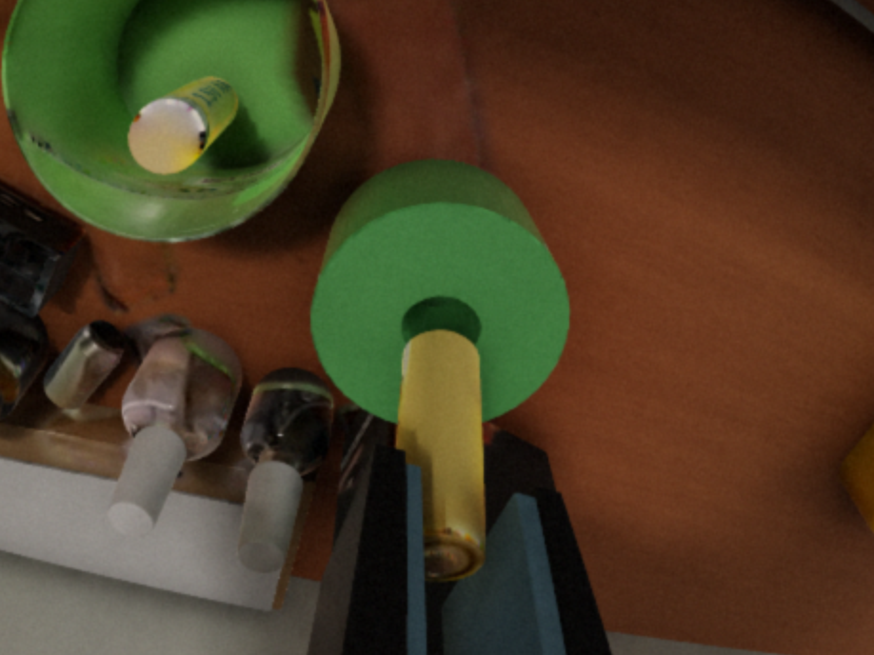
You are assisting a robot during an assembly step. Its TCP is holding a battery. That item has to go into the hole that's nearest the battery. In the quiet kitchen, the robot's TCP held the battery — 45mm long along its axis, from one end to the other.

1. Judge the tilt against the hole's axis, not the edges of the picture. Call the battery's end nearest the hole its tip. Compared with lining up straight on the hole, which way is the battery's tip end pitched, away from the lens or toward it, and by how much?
Toward the lens, 9°

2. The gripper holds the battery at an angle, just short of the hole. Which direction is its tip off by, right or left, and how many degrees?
Right, 5 degrees

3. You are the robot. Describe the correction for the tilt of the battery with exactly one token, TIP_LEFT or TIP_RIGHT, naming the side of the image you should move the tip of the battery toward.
TIP_LEFT

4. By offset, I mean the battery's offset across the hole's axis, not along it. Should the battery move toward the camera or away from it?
away

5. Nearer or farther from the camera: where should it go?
farther
